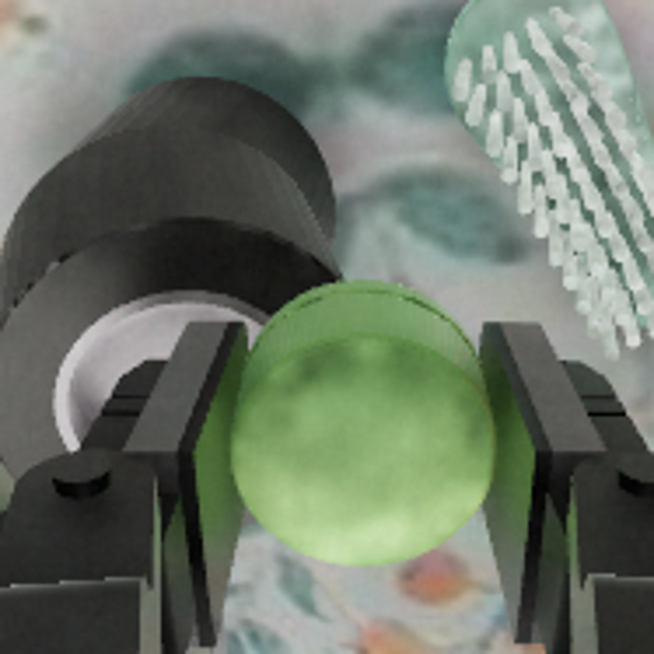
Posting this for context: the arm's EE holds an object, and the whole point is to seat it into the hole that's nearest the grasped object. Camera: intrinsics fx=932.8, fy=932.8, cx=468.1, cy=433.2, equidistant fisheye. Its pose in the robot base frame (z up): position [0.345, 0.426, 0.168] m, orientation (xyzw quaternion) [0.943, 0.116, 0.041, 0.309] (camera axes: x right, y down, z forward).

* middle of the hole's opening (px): (180, 401)
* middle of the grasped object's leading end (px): (362, 393)
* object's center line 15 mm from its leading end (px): (363, 454)
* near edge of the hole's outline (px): (148, 308)
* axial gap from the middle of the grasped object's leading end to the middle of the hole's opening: 17.6 mm
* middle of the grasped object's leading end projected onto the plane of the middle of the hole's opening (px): (331, 319)
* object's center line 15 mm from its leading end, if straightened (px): (396, 472)

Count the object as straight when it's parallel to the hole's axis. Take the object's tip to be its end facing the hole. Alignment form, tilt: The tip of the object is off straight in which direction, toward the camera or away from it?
The tip is off straight by 14° away from the camera.

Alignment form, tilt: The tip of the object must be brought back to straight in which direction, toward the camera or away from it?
The tip must be brought back 14° toward the camera.

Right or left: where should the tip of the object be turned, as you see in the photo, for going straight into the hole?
left

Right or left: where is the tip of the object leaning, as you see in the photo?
right

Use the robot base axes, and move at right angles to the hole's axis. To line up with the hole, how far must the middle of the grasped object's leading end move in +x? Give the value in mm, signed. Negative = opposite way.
-18.8

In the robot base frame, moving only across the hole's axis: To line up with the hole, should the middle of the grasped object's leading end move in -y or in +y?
-y

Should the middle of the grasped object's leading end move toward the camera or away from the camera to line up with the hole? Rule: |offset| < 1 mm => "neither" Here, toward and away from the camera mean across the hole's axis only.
away

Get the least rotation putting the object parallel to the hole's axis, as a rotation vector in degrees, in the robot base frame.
[8, 16, -3]

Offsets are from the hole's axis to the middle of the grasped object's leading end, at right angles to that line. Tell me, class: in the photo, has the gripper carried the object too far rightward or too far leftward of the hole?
It has carried it too far rightward.

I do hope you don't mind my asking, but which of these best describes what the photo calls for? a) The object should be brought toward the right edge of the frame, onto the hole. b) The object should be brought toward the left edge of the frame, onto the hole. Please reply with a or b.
b

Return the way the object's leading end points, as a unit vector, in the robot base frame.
[-0.07, -0.15, -0.99]

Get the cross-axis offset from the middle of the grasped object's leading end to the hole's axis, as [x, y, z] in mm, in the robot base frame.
[-18.8, -14.0, 6.8]
